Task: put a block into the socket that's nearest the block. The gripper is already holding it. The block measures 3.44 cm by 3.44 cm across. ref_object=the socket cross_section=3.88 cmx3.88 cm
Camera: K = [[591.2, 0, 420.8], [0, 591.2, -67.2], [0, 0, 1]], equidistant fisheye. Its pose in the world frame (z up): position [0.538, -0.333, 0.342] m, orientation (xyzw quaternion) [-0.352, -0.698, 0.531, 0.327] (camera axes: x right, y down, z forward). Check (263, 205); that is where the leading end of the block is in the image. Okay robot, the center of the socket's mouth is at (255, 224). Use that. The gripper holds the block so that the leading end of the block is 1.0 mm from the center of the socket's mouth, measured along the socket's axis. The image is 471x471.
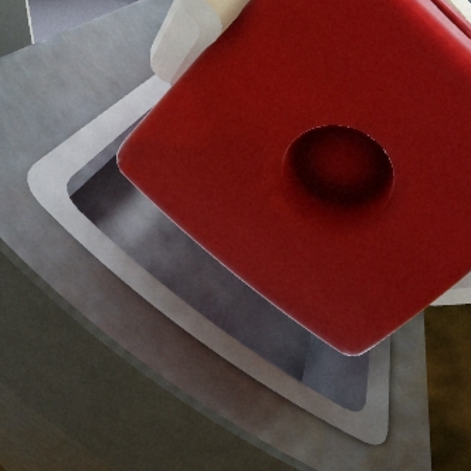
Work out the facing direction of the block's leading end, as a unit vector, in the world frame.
[0.47, -0.45, -0.76]

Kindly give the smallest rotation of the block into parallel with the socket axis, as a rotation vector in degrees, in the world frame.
[0, 1, -1]

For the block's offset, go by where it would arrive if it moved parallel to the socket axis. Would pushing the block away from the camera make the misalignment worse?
Yes

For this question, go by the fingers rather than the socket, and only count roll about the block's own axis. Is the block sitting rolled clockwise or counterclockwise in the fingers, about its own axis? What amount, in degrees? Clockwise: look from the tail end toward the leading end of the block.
Clockwise, 1°

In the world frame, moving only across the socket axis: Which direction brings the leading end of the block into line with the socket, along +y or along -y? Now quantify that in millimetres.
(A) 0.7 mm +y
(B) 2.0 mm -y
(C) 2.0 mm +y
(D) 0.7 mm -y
C

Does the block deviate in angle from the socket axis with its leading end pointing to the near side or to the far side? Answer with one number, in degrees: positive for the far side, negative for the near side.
-1

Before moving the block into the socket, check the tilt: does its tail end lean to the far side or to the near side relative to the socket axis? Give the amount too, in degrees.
Far side, 1°

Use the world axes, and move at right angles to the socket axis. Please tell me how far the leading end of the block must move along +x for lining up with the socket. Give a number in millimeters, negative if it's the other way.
2.4

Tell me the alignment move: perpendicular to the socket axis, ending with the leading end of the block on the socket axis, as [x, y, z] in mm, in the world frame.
[2.4, 2.0, 0.2]

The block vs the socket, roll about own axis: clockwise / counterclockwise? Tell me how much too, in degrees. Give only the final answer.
Clockwise, 2°
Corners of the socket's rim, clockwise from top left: (57, 188), (190, 74), (378, 235), (364, 419)
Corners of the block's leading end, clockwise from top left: (102, 165), (207, 79), (369, 224), (351, 368)
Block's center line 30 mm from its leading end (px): (427, 45)
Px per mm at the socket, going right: 8.1
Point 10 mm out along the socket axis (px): (306, 177)
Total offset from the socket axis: 3.2 mm
